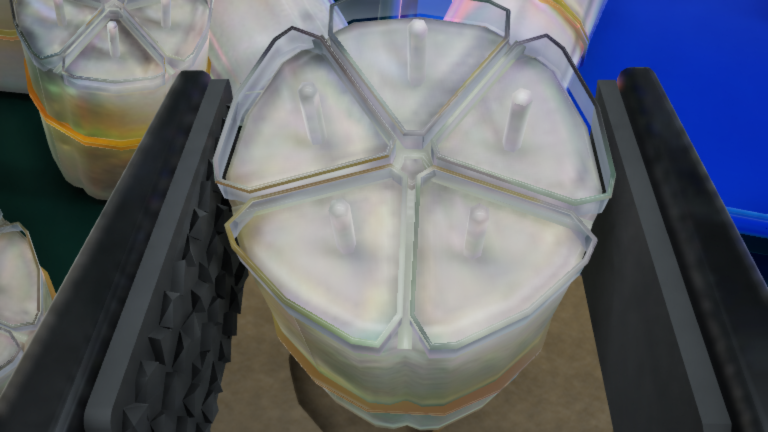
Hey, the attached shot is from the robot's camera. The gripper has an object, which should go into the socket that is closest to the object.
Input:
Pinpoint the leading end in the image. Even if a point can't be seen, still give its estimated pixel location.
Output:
(412, 312)
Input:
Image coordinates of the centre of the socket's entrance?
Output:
(380, 361)
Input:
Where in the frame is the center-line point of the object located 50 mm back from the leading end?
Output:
(412, 189)
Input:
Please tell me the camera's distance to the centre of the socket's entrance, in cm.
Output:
19.6 cm
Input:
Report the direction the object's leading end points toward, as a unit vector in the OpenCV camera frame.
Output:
[0.03, 0.37, 0.93]
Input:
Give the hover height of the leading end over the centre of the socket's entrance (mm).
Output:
51.6 mm
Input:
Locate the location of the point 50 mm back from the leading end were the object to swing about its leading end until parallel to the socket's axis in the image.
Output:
(522, 193)
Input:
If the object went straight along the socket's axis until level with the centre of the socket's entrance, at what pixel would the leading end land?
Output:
(353, 375)
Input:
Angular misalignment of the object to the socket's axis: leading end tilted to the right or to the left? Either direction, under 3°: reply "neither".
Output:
Right
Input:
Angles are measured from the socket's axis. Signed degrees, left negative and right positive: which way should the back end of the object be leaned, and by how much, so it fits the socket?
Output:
+14°
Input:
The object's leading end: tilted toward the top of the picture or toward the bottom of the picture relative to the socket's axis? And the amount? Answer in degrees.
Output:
0°
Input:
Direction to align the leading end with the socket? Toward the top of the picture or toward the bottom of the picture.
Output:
Up
